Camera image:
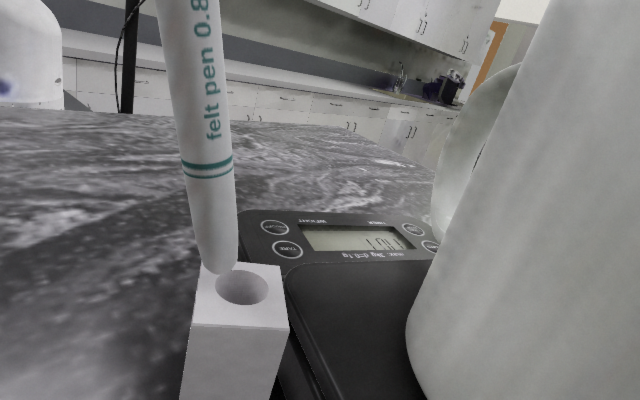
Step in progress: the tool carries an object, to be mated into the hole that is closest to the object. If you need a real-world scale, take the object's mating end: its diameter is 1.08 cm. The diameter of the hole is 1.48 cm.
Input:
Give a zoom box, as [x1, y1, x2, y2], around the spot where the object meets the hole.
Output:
[140, 160, 330, 350]
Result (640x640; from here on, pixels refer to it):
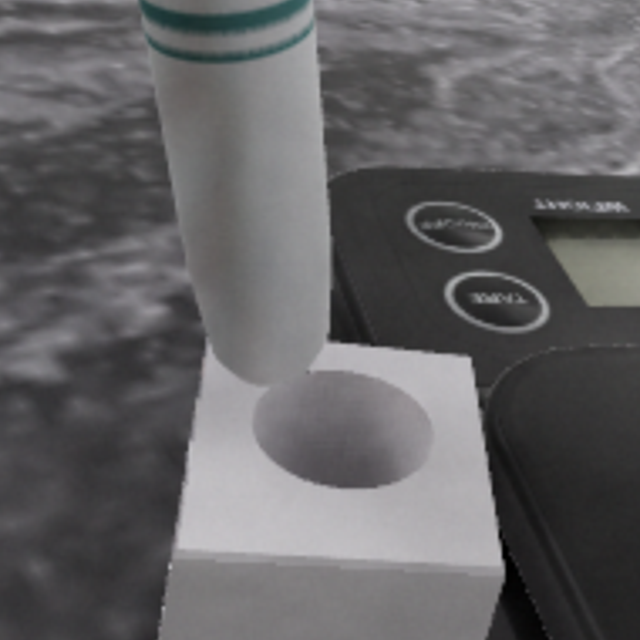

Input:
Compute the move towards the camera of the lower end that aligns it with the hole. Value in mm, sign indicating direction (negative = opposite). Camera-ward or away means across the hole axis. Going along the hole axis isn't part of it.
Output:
-0.6

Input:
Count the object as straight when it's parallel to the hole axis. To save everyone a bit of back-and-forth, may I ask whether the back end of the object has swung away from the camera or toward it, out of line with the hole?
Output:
Toward

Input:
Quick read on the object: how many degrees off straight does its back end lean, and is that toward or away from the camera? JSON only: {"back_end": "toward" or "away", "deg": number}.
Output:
{"back_end": "toward", "deg": 6}

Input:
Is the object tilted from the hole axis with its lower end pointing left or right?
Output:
Right

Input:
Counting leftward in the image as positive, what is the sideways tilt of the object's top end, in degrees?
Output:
13°

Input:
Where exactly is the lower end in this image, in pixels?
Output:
(274, 365)

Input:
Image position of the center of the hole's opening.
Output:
(345, 426)

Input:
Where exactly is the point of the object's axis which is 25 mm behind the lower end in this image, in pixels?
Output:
(239, 87)

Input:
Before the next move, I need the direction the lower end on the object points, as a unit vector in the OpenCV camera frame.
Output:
[-0.04, 0.86, 0.51]

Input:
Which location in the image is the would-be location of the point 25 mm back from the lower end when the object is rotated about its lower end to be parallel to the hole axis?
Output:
(328, 79)

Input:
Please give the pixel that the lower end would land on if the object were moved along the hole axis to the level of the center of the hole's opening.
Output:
(264, 418)
